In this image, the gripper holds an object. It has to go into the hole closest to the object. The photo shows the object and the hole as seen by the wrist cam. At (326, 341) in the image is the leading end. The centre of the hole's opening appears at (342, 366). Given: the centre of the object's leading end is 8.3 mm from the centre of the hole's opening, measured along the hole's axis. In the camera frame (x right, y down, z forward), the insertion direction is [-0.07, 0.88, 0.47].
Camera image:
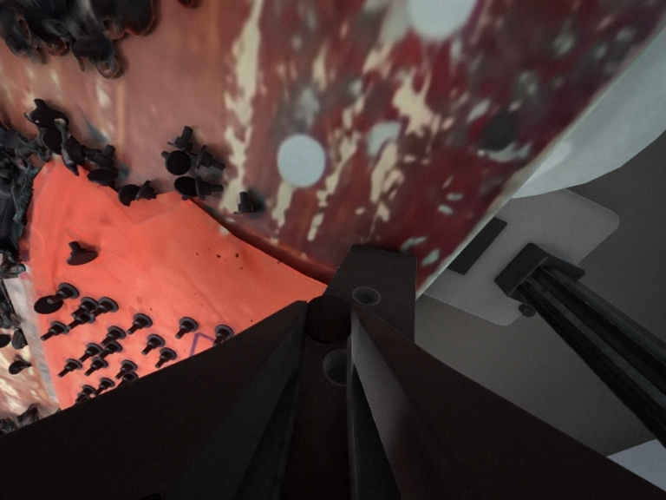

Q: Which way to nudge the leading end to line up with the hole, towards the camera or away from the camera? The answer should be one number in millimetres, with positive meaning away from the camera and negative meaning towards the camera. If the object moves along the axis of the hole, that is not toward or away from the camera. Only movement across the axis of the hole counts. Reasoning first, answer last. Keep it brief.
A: Leading end at (326, 341), hole at (342, 366)
Gap along the axis ≈ 8.3 mm
Pushed straight in, it lands at (324, 360)
Its miss has a component of 3.5 px away from the camera
Scale that way ≈ 2.89 px/mm
Offset = 3.5 / 2.89 = 1.2 mm
Answer: -1.2
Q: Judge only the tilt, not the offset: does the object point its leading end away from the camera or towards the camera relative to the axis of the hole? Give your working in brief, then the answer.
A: Leading end at (326, 341)
10 mm back along its center line: (328, 322)
If it were straight, that would be at (328, 316)
The difference has a component of 5.5 px towards the camera
At about 2.69 px/mm, that's 5.5 / 2.69 = 2.0 mm
Its back end leans asin(2.0 / 10) = 12° that way, so its leading end points away from the camera
Answer: away
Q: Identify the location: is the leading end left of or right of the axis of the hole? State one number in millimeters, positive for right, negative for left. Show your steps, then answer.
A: Leading end at (326, 341), hole at (342, 366)
Gap along the axis ≈ 8.3 mm
Pushed straight in, it lands at (324, 360)
Its miss has a component of 18.6 px left
Scale that way ≈ 3.24 px/mm
Offset = 18.6 / 3.24 = 5.7 mm
Answer: -5.7
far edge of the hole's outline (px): (343, 350)
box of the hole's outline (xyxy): [324, 350, 361, 384]
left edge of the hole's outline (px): (324, 363)
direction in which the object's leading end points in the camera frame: [-0.07, 0.77, 0.64]
